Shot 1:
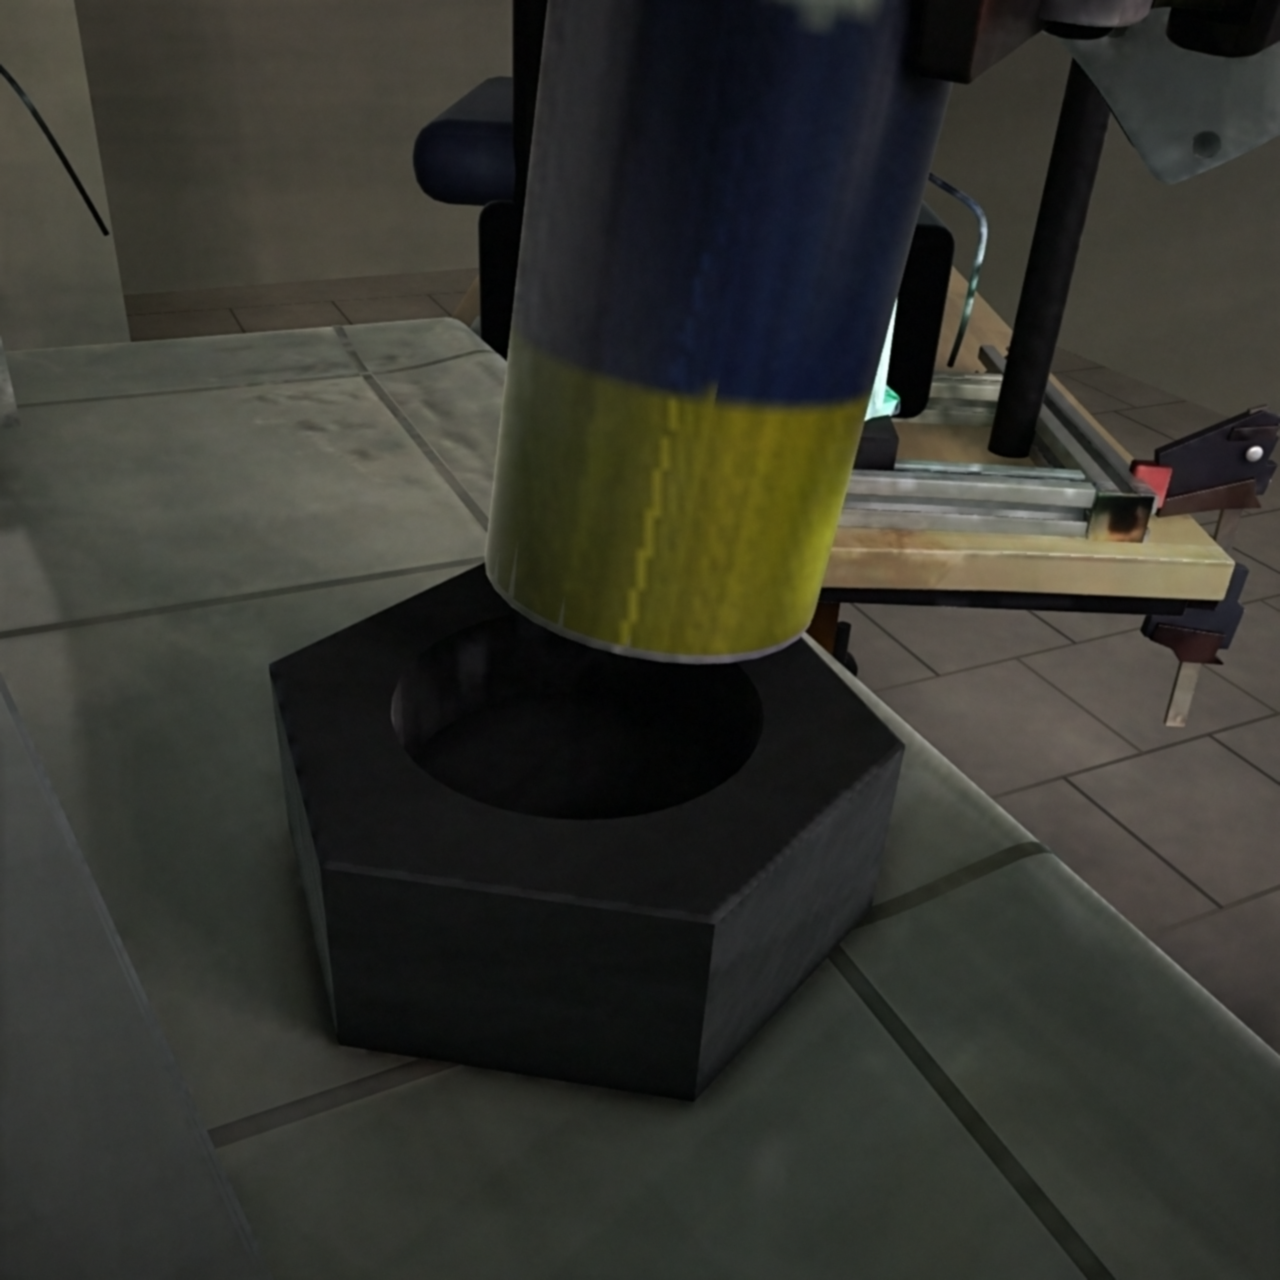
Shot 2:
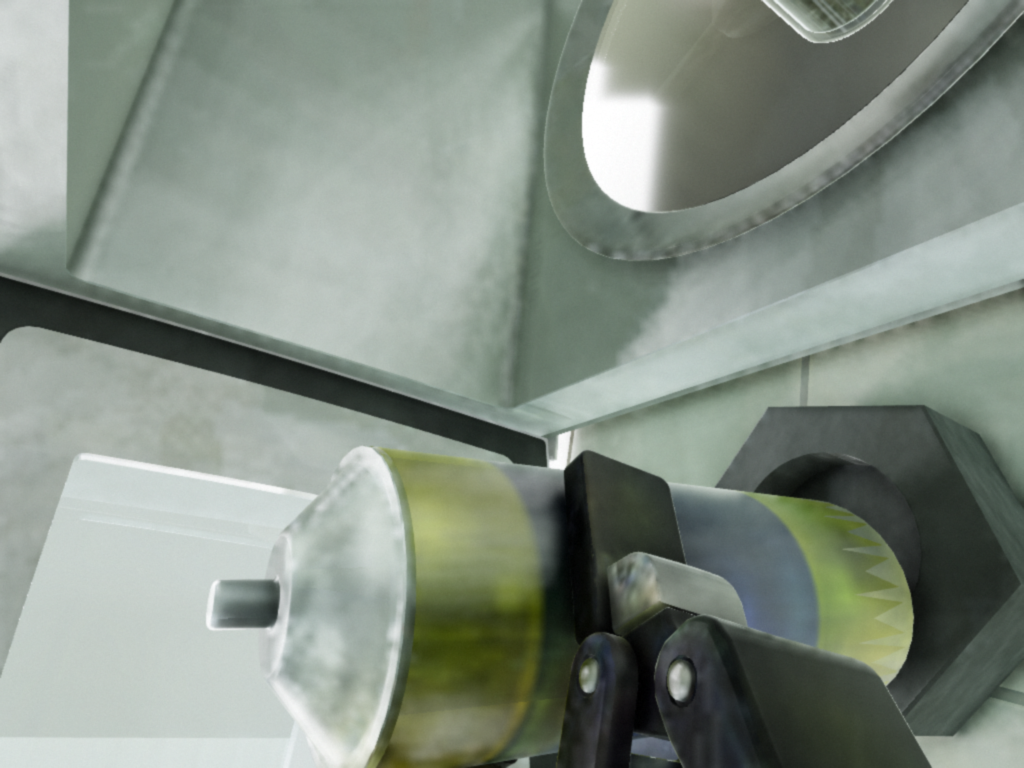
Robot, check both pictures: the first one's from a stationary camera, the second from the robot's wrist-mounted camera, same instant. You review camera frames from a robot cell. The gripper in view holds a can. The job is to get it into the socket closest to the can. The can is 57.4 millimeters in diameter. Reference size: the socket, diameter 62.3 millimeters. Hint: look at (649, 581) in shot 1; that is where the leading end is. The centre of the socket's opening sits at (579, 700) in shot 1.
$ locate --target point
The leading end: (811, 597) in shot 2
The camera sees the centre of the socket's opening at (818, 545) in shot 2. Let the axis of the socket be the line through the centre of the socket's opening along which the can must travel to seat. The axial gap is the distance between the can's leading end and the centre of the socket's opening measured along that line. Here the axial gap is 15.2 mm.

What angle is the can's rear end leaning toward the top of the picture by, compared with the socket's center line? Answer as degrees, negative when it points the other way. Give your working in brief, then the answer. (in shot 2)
Leading end at (811, 597)
50 mm back along its center line: (695, 598)
If it were straight, that would be at (697, 574)
The difference has a component of 23.5 px toward the bottom of the picture
At about 4.0 px/mm, that's 23.5 / 4.0 = 5.9 mm
Its rear end leans asin(5.9 / 50) = 7° that way, so its leading end points toward the top of the picture
=> -7

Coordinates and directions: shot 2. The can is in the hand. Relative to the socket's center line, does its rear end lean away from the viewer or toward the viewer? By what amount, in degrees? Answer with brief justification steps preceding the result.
Leading end at (811, 597)
50 mm back along its center line: (695, 598)
If it were straight, that would be at (697, 574)
The difference has a component of 1.0 px toward the viewer
At about 3.13 px/mm, that's 1.0 / 3.13 = 0.3 mm
Its rear end leans asin(0.3 / 50) = 0° that way
=> 0°

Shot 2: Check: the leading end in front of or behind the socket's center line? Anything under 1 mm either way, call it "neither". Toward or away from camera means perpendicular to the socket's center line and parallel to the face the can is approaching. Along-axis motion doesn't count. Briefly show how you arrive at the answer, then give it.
Shot 2: leading end at (811, 597), socket at (818, 545)
Shot 1: leading end at (649, 581), socket at (579, 700)
Let g be the gap along the axis, d the offset away from shot 2's camera, and s the offset downward in shot 2
s ≈ 15.9 mm
In shot 2 it looks -1.0 mm out along the axis: 0.54 g + 0.84 d - 0.05 s = -1.0
In shot 1 it looks 20.9 mm out along the axis: 0.83 g - 0.53 d + 0.19 s = 20.9
Solving: g = 15.2 mm, d = -10.0 mm
=> in front
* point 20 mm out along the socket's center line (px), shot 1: (582, 597)
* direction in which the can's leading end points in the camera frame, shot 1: [-0.16, 0.87, 0.47]
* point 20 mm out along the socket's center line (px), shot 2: (780, 535)
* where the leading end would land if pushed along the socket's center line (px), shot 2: (841, 602)
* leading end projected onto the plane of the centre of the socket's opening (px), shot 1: (644, 656)

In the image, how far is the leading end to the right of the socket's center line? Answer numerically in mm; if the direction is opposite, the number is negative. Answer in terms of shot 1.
11.0

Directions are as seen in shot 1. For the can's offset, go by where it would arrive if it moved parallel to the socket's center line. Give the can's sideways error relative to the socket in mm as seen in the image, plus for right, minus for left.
+11.0 mm
